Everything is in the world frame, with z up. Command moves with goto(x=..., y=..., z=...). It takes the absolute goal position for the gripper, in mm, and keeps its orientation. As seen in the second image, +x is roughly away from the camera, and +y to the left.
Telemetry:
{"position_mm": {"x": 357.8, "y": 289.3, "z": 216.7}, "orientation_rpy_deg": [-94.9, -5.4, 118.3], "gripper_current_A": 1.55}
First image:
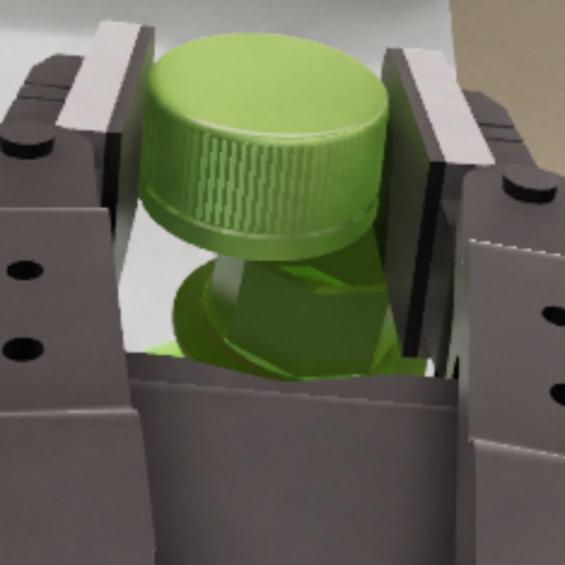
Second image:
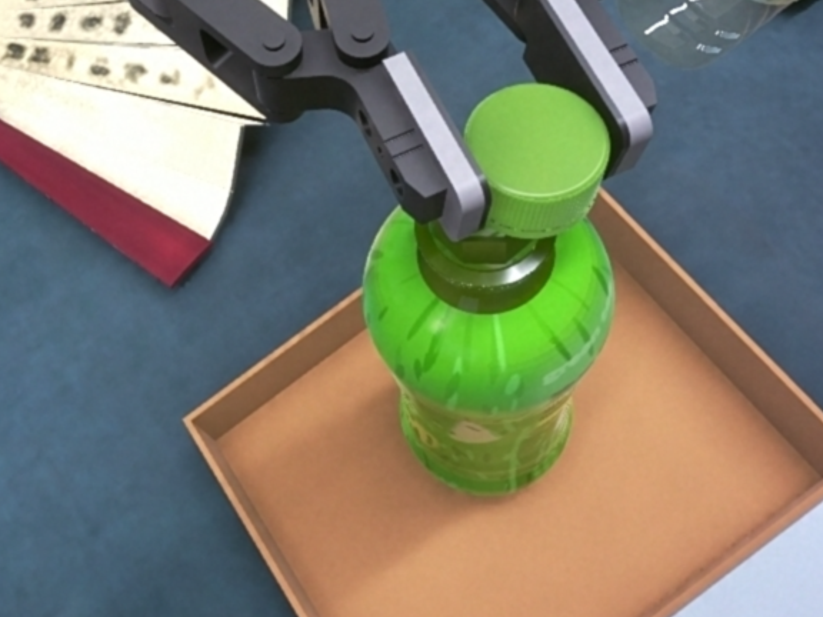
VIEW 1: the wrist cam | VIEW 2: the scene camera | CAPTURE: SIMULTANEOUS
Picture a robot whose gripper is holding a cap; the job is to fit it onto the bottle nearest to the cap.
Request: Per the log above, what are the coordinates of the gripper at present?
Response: {"x": 357.8, "y": 289.3, "z": 216.7}
